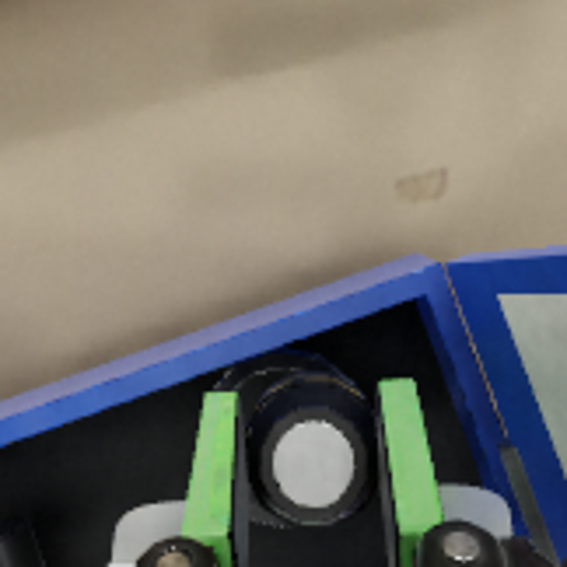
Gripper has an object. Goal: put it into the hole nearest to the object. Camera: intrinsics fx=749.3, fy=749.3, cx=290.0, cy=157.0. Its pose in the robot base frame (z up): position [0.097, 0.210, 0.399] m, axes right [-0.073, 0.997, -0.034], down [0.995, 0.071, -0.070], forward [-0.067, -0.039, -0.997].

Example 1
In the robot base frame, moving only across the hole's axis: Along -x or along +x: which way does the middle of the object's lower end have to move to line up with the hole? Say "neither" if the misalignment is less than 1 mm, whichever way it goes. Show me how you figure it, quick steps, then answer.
Move right ≈ -6.5 mm, along [0.01, 1.00, 0.00]
Move to the far side ≈ 2.6 mm, along [1.00, -0.01, 0.00]
x: -6.5 × 0.01 + 2.6 × 1.0 = 2.5 mm
Answer: +x
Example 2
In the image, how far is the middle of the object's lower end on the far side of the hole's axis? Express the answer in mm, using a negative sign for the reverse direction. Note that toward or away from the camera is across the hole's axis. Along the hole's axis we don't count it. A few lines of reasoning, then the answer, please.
Leading end at (313,437), hole at (284,439)
Gap along the axis ≈ 5.4 mm
Pushed straight in, it lands at (313,430)
Its miss has a component of 11.6 px to the near side
Scale that way ≈ 4.55 px/mm
Offset = 11.6 / 4.55 = 2.5 mm
Answer: -2.5
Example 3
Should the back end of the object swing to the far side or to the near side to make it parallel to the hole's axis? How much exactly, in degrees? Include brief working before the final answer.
Leading end at (313,437)
20 mm back along its center line: (313,458)
If it were straight, that would be at (313,469)
The difference has a component of 10.9 px to the near side
At about 5.36 px/mm, that's 10.9 / 5.36 = 2.0 mm
Its back end leans asin(2.0 / 20) = 6° that way, so its leading end points to the far side
Answer: Far side, 6°
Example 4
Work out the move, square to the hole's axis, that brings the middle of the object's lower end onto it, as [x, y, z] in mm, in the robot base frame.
[2.5, -6.5, 0.0]
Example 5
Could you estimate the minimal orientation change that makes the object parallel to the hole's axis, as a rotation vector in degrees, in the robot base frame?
[0, 6, 0]
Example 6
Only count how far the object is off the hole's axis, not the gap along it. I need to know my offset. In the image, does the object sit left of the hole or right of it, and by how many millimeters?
Right of it, 6.5 mm
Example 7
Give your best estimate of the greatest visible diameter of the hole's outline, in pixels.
144 px
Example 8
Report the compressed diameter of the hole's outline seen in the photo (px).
139 px
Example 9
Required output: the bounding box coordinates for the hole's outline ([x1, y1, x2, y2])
[214, 368, 353, 511]
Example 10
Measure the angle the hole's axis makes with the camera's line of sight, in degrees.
17°
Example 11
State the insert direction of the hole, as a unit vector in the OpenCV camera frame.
[0.03, 0.07, 1.00]
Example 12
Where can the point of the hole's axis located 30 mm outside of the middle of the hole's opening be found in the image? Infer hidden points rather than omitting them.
(277,488)
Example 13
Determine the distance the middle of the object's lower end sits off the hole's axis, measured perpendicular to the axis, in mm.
7.0 mm
